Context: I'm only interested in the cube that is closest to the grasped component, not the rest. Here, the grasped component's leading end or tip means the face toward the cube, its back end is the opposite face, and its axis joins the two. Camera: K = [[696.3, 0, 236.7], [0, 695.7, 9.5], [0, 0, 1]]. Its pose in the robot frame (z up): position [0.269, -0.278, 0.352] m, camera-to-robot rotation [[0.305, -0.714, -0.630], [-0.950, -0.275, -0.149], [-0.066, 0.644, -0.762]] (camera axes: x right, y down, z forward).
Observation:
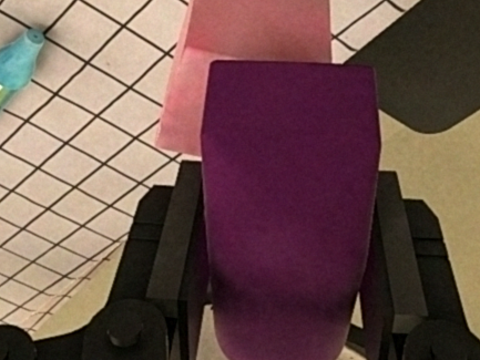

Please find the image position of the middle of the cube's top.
(238, 118)
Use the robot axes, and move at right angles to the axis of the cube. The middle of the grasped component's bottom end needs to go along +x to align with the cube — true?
no
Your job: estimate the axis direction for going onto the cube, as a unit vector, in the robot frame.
[0.00, 0.00, -1.00]
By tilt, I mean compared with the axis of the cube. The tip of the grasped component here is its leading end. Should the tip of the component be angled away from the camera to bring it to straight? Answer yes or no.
yes
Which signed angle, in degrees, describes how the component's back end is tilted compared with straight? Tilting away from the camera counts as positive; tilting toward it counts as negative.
+4°
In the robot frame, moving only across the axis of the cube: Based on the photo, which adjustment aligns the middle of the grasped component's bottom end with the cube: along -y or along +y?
+y
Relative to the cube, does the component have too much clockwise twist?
No.
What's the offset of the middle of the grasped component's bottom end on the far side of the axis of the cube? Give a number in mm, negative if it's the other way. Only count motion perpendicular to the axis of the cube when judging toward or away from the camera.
0.1
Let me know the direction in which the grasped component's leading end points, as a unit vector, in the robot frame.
[0.07, 0.01, -1.00]
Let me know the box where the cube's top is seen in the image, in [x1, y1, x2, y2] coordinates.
[152, 47, 335, 178]
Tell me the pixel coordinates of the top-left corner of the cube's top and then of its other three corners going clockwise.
(182, 47), (335, 83), (286, 178), (152, 149)
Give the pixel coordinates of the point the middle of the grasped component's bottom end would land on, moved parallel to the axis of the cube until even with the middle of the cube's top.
(286, 121)
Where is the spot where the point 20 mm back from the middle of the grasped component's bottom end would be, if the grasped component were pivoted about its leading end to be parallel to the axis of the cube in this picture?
(284, 237)
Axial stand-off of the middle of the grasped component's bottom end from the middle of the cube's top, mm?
9.6 mm
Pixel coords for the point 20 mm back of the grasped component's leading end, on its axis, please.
(283, 241)
